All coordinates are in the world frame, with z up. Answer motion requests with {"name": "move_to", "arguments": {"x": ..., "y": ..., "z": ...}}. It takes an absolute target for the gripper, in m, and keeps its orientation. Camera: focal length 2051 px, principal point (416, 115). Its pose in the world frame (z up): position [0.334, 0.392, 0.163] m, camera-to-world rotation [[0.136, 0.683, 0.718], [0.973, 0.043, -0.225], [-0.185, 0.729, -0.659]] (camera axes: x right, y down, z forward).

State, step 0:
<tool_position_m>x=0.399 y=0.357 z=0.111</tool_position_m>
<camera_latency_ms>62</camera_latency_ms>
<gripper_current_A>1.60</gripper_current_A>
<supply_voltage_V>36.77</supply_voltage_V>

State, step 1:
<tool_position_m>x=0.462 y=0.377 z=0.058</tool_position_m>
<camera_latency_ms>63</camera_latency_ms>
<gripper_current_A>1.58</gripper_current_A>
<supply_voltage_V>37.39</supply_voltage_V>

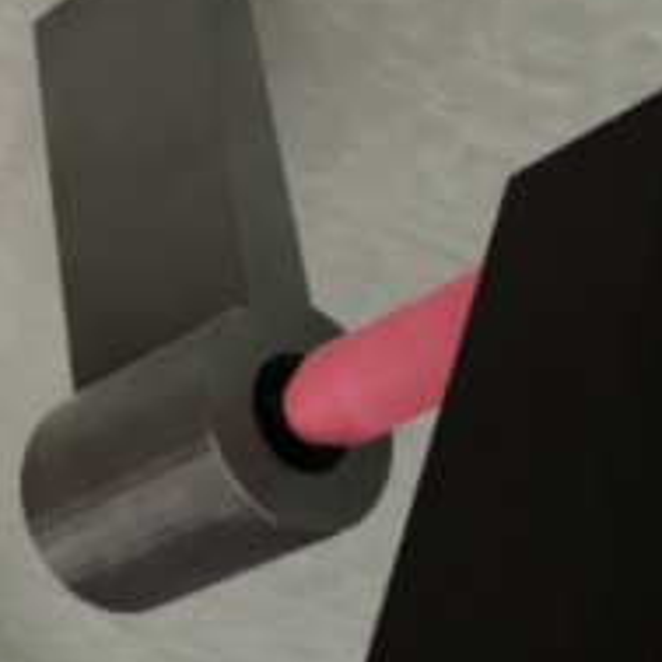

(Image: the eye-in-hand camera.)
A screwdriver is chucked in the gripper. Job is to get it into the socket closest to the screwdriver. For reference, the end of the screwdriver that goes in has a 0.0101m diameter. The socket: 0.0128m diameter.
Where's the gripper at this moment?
x=0.462 y=0.377 z=0.058
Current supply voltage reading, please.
37.39 V
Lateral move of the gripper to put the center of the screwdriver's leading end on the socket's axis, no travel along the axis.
{"name": "move_to", "arguments": {"x": 0.464, "y": 0.379, "z": 0.054}}
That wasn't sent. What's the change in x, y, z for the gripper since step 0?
x=0.063 y=0.020 z=-0.053
